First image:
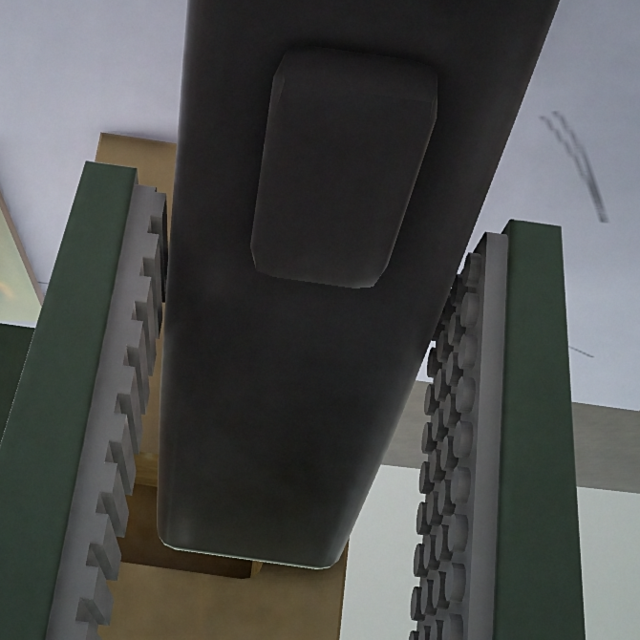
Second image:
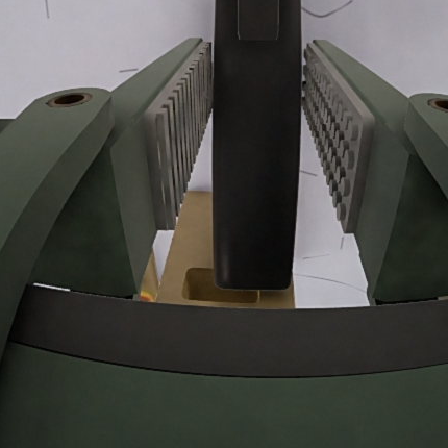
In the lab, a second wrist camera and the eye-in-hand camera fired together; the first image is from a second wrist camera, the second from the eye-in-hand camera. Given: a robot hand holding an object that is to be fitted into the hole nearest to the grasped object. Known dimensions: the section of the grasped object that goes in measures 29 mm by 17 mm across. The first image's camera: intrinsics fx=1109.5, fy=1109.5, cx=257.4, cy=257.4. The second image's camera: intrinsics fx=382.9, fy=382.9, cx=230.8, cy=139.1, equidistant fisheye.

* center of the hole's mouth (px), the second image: (221, 284)
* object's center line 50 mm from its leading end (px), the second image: (255, 155)
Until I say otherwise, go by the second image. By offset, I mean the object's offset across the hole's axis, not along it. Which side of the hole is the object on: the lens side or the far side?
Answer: the far side
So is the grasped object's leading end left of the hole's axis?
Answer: no
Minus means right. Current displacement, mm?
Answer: -11.9 mm
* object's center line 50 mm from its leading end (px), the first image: (283, 365)
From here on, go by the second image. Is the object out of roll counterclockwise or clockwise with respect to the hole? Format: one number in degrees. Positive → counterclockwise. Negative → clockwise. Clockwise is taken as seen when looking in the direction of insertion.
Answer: 0
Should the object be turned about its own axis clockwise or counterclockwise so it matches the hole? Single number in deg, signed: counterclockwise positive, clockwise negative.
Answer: 0
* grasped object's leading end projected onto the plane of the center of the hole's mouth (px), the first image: (251, 513)
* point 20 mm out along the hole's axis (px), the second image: (221, 247)
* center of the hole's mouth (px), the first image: (177, 512)
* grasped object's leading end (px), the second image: (252, 279)
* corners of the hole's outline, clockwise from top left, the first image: (95, 445), (274, 471), (260, 581), (75, 555)
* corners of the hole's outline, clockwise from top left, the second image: (187, 266), (259, 270), (259, 303), (180, 299)
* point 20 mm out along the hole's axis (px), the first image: (177, 491)
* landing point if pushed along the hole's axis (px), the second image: (252, 283)
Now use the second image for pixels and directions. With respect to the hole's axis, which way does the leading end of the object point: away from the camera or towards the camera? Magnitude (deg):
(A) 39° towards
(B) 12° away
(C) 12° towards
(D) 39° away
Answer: C
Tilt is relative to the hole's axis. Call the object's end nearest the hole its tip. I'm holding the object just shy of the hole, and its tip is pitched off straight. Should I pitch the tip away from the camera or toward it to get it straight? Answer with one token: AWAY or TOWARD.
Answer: AWAY
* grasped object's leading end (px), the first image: (252, 511)
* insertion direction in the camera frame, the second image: [-0.01, 0.90, 0.44]
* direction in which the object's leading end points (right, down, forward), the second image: [0.00, 0.97, 0.25]
